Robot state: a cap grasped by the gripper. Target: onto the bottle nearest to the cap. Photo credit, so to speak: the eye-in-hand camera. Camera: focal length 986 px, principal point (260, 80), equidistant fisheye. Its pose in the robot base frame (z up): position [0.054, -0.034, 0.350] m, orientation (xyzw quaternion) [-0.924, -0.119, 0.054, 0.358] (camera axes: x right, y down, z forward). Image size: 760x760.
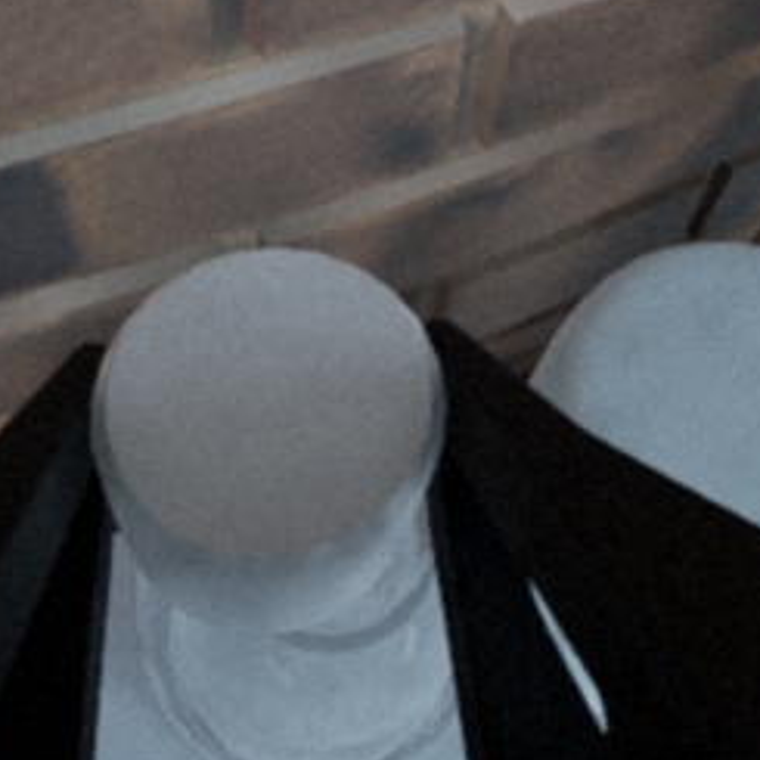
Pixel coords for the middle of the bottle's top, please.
(342, 502)

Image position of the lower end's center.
(266, 488)

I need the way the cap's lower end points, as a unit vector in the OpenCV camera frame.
[0.00, 0.67, 0.74]

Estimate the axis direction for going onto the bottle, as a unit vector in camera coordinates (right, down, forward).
[0.01, 0.68, 0.74]

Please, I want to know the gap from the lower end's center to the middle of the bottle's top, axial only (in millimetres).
29.1

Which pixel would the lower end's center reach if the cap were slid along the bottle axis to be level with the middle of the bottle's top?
(268, 548)

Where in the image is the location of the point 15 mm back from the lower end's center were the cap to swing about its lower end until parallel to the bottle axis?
(264, 445)

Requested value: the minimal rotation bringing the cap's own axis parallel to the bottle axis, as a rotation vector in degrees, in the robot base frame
[0, -1, 0]

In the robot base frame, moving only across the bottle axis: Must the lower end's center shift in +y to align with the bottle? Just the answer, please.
Yes

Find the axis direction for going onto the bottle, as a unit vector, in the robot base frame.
[0.00, 0.00, -1.00]

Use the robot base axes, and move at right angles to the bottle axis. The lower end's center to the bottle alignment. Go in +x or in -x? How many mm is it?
9.1 mm +x

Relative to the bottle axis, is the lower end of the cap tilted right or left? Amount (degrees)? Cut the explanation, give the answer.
1° left

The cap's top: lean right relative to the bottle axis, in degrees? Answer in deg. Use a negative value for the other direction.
1

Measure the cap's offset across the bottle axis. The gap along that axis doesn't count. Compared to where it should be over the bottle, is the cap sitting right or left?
left

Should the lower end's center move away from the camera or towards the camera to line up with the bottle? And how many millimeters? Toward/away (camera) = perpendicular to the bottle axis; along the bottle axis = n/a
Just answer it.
8.5 mm away

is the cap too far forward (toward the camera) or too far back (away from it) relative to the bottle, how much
too far forward, 8.5 mm
